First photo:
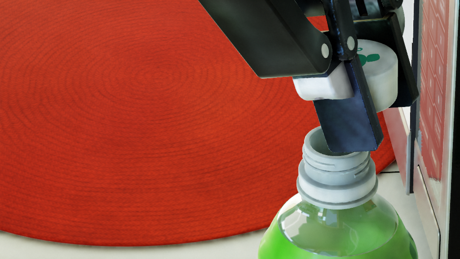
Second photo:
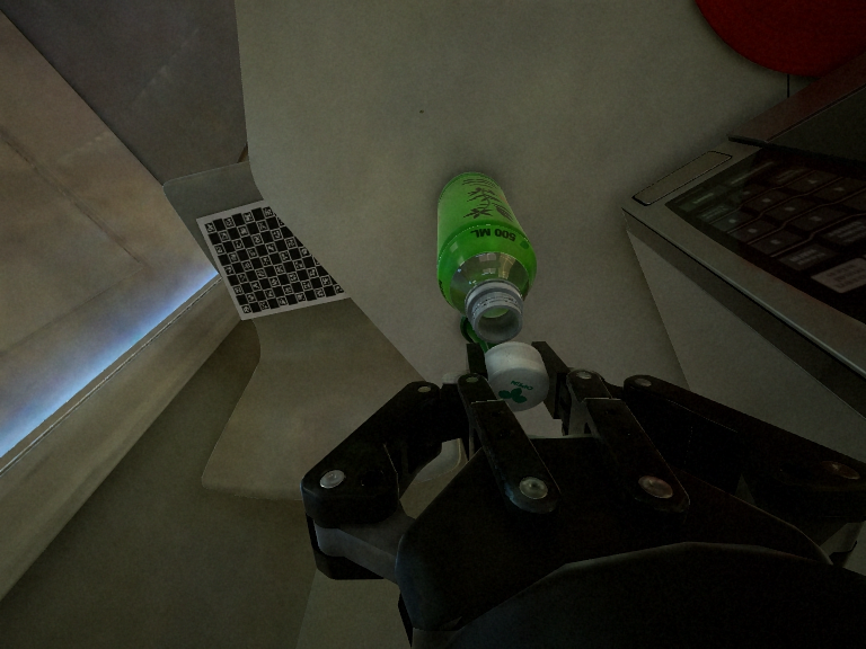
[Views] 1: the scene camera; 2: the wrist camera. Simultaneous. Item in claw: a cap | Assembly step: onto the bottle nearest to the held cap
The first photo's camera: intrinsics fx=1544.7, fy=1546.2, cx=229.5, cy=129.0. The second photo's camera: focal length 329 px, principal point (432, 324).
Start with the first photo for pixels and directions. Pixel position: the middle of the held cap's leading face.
(358, 95)
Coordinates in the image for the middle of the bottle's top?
(336, 140)
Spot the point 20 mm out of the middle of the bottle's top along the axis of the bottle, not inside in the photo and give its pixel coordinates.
(336, 97)
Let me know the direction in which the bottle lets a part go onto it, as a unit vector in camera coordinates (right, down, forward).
[0.04, 0.83, 0.55]
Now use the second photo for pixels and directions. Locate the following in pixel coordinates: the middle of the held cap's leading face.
(509, 364)
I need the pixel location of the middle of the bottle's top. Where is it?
(498, 325)
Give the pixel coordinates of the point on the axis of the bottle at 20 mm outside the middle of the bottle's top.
(504, 350)
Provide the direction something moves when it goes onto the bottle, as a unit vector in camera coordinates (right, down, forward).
[0.02, -0.59, 0.80]
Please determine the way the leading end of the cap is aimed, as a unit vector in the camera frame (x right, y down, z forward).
[0.02, -0.59, 0.81]
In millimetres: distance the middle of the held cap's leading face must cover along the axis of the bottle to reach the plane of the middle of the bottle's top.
21.0 mm
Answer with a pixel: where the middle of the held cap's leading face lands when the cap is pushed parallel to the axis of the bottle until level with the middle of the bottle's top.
(503, 337)
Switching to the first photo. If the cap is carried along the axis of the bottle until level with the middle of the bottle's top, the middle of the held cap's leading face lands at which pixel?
(358, 141)
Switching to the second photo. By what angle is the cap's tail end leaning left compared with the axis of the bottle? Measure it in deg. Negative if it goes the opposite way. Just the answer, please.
-0.3
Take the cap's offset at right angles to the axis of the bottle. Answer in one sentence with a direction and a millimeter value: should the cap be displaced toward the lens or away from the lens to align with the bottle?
It should be displaced 8.5 mm toward the lens.
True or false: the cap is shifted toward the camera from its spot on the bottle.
False
